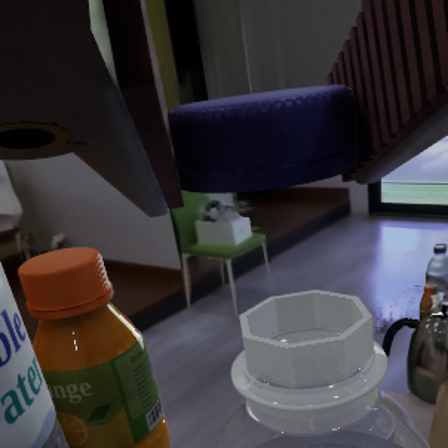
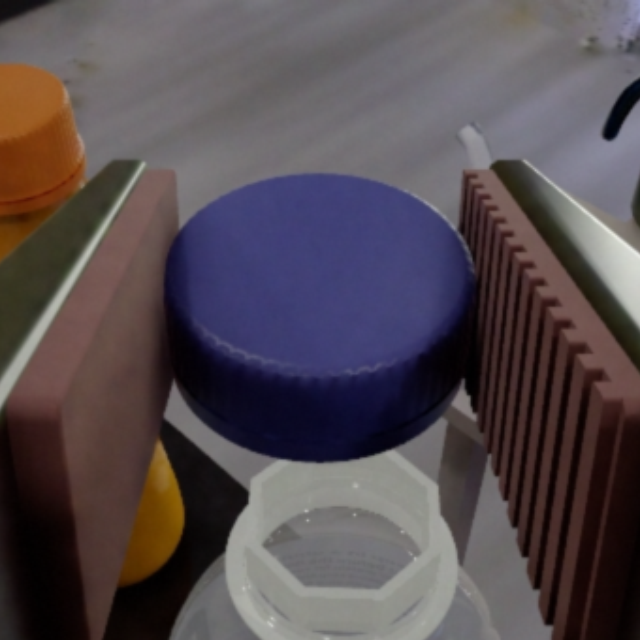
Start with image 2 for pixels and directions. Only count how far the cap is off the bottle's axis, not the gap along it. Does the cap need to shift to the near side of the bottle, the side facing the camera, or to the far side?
near
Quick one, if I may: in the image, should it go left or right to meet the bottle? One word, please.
right
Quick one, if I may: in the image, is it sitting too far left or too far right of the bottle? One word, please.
left
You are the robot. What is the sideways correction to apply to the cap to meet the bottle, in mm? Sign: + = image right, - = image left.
+3.6 mm
